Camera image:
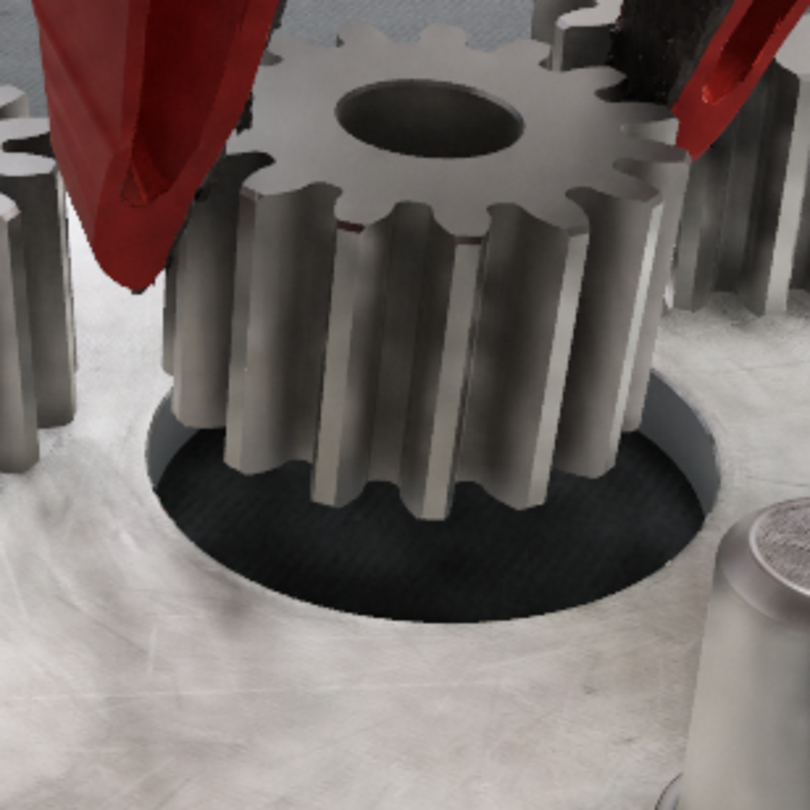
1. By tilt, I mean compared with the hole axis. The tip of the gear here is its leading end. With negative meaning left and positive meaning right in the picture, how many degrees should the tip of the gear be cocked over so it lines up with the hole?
4°
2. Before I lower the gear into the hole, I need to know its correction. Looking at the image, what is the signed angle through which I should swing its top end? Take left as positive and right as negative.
4°
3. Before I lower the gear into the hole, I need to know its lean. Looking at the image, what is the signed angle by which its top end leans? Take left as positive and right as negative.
-4°
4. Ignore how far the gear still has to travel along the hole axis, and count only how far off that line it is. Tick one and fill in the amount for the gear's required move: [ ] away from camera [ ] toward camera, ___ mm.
Toward camera, 1.5 mm
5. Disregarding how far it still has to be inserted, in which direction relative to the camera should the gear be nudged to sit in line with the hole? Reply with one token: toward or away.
toward
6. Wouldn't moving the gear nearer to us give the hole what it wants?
Yes
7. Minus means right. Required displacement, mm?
-2.9 mm
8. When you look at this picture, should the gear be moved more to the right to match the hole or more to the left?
right
